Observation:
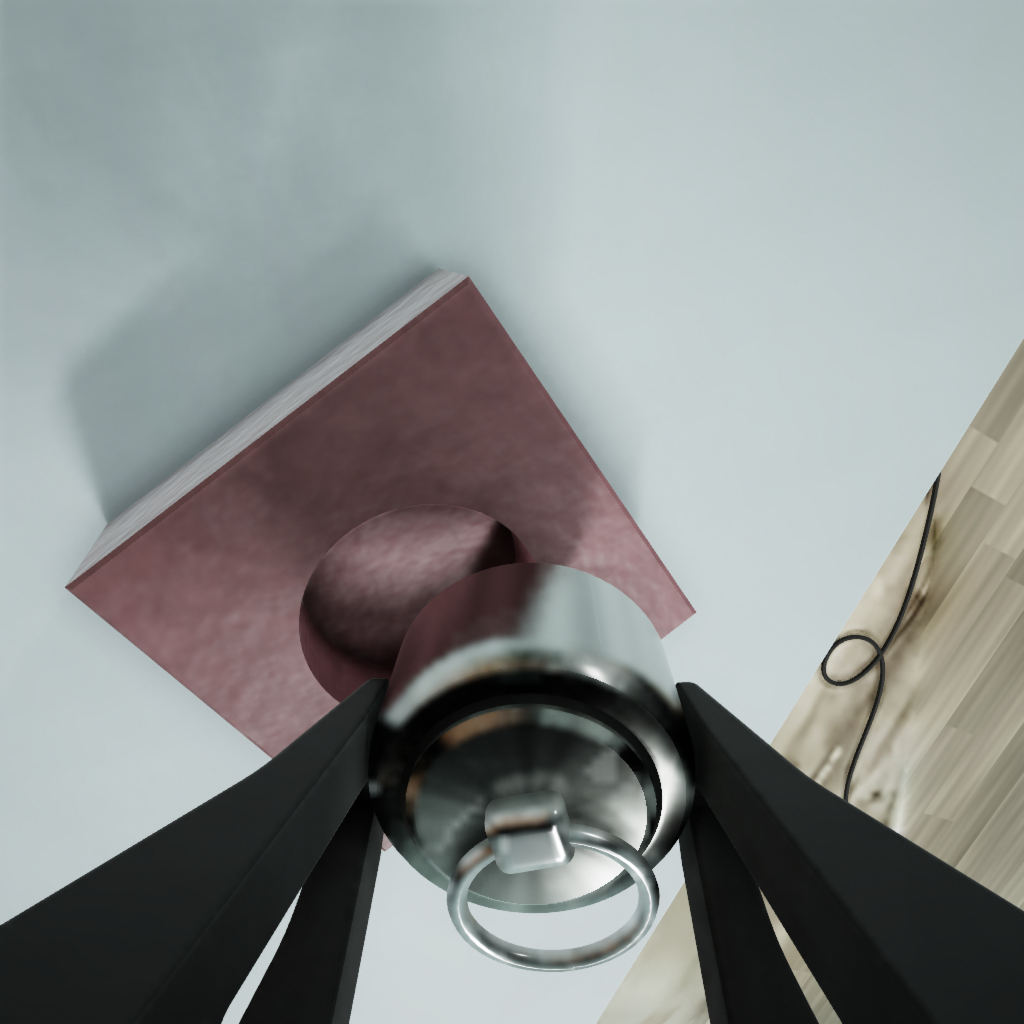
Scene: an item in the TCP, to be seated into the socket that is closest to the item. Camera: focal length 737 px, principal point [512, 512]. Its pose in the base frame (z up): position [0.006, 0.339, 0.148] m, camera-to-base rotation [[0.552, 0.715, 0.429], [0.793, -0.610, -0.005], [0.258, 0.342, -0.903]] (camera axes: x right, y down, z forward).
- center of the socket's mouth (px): [426, 619]
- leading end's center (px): [531, 683]
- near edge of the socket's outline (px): [379, 514]
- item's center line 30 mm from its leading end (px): [530, 820]
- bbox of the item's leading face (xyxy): [397, 560, 667, 790]
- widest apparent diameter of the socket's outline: 249 px
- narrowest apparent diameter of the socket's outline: 214 px
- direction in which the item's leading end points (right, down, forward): [0.03, -0.36, 0.93]
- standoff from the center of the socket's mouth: 20.8 mm
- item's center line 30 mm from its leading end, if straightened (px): [598, 813]
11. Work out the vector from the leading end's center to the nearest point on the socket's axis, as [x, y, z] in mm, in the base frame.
[-10.2, -10.0, 0.0]
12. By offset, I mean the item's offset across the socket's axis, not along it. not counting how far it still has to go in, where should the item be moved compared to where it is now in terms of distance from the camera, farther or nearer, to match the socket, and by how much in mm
nearer, 7.0 mm
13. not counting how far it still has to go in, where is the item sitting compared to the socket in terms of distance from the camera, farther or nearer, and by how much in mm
farther, 7.0 mm
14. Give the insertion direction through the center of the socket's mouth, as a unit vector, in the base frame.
[0.00, 0.00, -1.00]
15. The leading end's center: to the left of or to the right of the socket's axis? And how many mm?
right, 12.4 mm
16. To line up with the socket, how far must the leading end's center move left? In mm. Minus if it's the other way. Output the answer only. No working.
12.4
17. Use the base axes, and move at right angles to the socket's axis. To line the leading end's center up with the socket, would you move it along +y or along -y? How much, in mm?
-y, 10.0 mm
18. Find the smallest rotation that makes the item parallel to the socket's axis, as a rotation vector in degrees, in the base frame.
[-14, 9, 0]
